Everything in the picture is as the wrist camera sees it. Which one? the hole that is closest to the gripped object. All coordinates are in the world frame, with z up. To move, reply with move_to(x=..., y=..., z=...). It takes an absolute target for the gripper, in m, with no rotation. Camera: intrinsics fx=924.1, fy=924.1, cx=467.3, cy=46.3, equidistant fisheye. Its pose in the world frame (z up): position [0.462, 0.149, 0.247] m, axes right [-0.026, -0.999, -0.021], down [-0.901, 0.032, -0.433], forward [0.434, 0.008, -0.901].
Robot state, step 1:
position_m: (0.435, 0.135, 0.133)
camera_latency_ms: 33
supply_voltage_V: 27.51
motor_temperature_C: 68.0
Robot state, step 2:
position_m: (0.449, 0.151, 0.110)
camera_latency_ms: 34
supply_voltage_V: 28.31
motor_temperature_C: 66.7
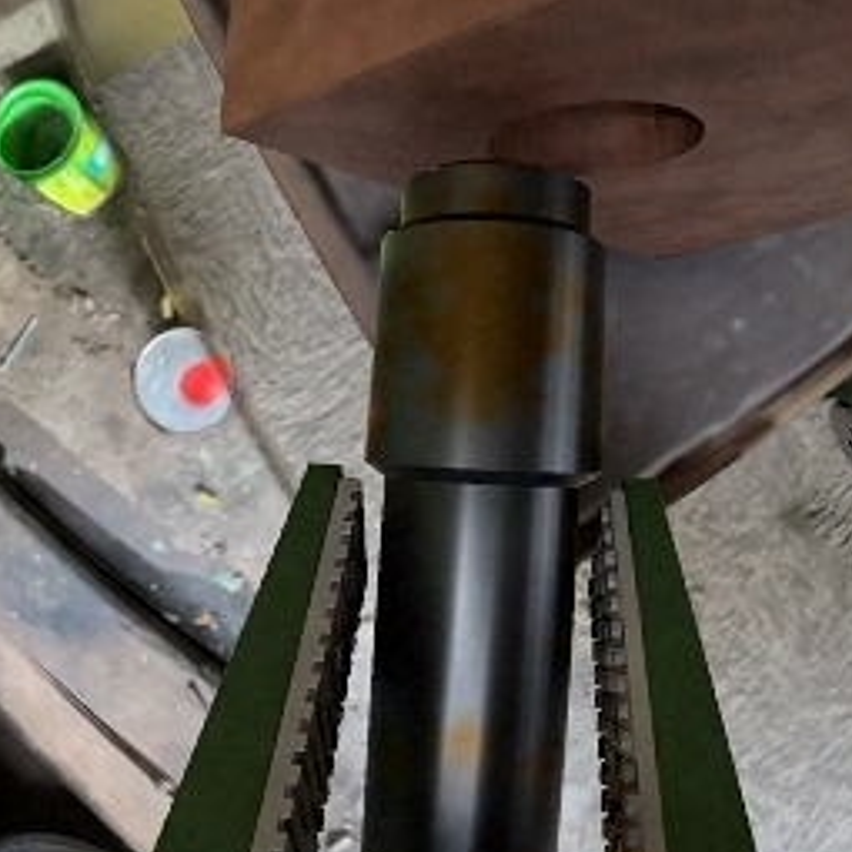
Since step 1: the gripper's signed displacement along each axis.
(0.014, 0.016, -0.023)
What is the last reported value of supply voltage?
28.31 V
